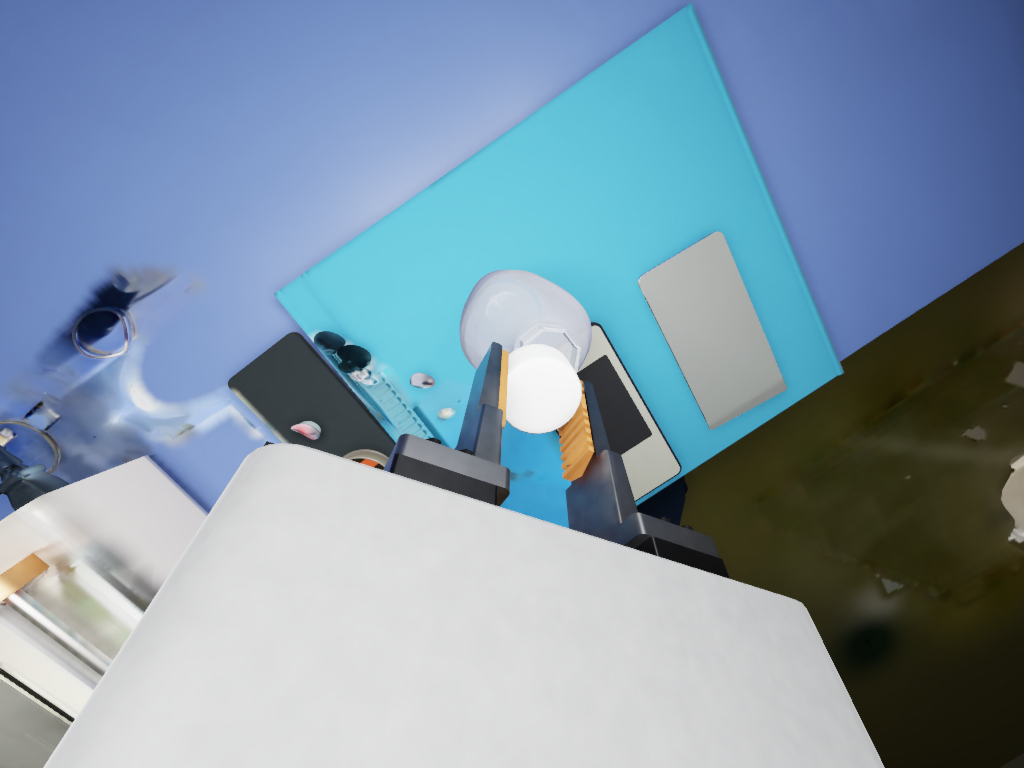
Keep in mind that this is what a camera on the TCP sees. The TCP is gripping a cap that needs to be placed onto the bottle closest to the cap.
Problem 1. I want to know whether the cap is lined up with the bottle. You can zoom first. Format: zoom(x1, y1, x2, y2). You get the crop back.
zoom(450, 300, 620, 470)
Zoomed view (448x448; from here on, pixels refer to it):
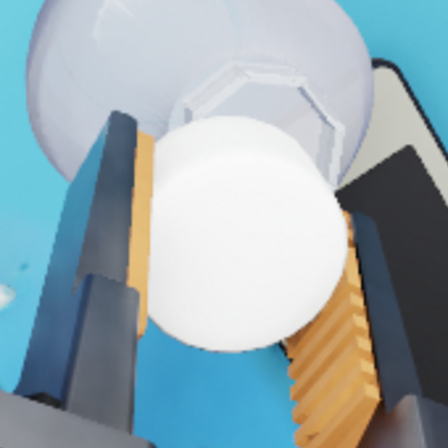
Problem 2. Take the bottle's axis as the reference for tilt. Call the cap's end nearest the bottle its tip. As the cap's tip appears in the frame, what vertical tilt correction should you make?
Tip tilted down
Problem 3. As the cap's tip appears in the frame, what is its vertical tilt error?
Tip tilted up
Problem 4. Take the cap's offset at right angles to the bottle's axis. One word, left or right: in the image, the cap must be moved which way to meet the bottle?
right
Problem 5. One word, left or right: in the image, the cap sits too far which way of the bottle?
left
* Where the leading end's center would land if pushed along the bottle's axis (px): x=216, y=204
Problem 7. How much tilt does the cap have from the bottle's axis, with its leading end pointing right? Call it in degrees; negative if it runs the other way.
1
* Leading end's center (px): x=221, y=211
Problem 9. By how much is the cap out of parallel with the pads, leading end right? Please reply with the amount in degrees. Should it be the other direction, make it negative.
0
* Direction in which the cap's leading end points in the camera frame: [-0.11, -0.41, 0.90]
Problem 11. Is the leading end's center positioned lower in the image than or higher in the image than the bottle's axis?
Lower
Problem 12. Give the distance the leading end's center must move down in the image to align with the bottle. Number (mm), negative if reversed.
-7.8
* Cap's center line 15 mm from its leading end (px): x=238, y=256
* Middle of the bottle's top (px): x=265, y=152
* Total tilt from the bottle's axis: 10°
